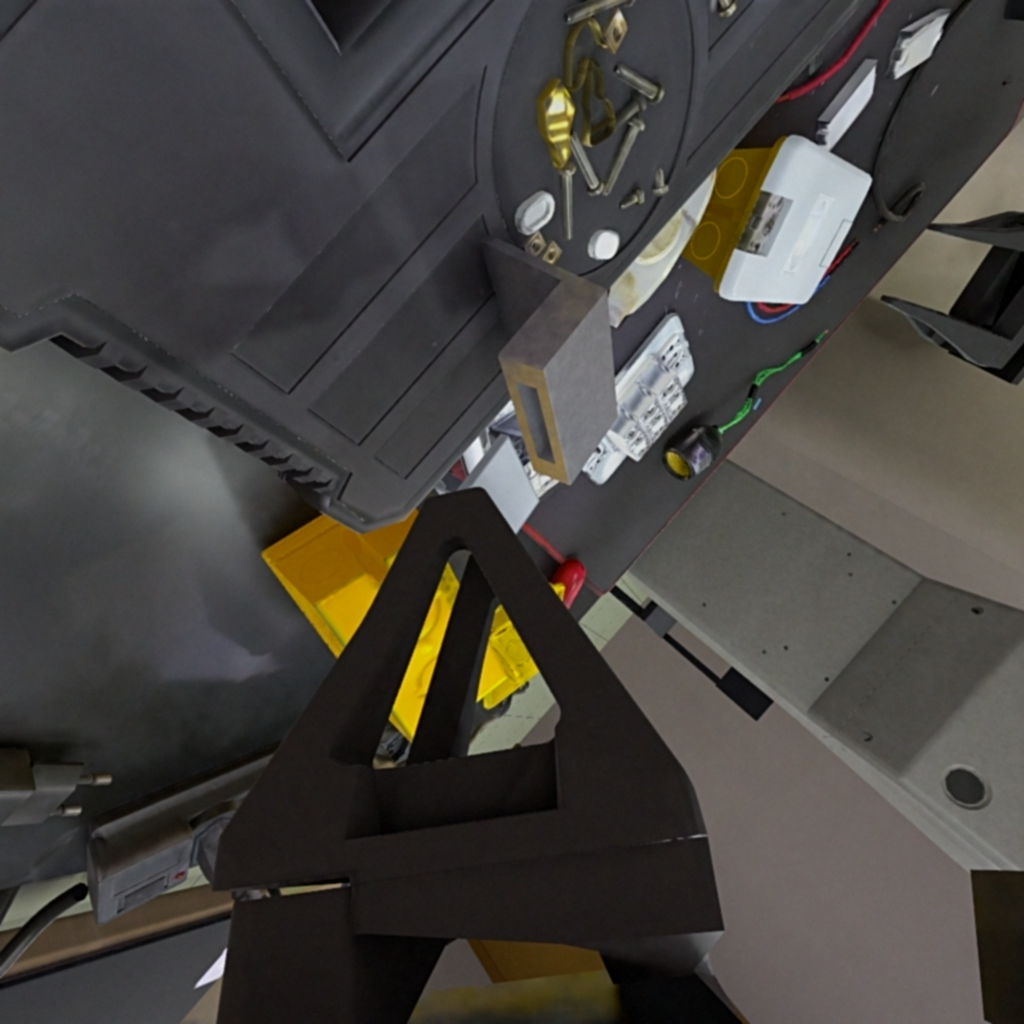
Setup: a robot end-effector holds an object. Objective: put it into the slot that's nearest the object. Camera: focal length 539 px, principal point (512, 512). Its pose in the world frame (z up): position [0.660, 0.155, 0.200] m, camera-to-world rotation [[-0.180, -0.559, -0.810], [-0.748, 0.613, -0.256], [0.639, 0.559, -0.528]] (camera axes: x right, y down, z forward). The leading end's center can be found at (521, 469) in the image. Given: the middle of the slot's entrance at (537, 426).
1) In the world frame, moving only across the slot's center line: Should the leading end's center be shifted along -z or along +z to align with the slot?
-z

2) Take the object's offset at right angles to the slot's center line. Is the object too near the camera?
Yes

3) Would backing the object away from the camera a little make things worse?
No

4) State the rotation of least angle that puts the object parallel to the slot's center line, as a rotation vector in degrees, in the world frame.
[0, 0, -1]

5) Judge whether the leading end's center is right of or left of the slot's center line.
right

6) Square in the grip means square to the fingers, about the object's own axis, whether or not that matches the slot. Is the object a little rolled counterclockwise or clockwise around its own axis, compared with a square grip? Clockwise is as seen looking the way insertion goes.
counterclockwise

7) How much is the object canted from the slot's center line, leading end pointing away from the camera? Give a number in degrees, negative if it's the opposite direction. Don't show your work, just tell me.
-0.4

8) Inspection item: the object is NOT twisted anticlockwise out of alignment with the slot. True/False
False

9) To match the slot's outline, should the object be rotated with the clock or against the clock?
with

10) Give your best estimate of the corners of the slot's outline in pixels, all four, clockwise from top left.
(515, 381), (536, 388), (555, 464), (537, 457)

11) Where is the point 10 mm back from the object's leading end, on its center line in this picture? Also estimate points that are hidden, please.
(501, 497)

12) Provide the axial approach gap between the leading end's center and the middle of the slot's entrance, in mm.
15 mm

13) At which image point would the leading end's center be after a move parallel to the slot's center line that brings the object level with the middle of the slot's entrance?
(550, 431)

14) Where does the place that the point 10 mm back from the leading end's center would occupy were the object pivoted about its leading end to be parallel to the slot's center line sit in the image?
(500, 497)
